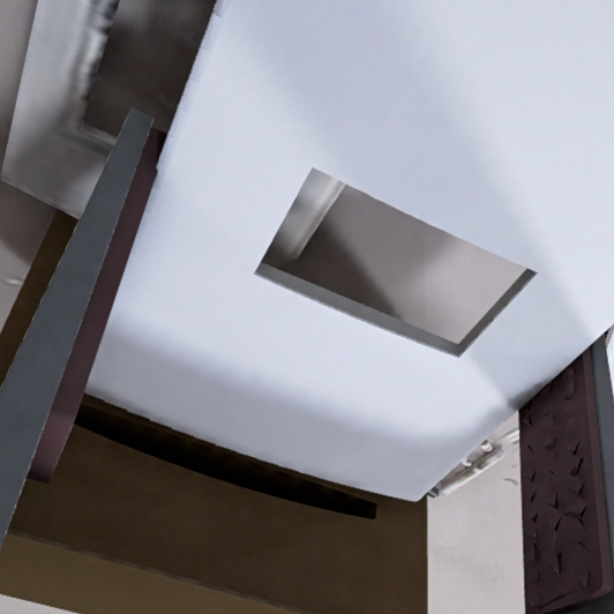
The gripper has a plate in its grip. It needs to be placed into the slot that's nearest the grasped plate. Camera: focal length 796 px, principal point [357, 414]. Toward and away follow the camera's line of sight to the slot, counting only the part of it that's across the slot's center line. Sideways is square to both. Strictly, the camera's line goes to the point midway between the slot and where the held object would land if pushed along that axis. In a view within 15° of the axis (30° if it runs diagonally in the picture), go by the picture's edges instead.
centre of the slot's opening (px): [224, 466]
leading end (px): [259, 448]
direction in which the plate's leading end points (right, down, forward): [-0.46, 0.54, 0.71]
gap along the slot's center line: 15 mm
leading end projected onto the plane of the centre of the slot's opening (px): [234, 480]
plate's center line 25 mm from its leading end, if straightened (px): [308, 385]
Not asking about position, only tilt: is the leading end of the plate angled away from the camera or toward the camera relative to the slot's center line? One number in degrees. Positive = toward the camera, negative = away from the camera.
0
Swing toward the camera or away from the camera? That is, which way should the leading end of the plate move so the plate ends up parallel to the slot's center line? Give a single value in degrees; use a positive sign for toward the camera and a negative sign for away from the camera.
0
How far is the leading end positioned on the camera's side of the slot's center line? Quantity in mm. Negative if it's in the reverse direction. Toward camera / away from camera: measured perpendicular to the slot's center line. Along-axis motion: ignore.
+2
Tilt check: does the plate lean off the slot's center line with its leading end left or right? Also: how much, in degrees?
1° right
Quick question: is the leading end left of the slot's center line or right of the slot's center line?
right
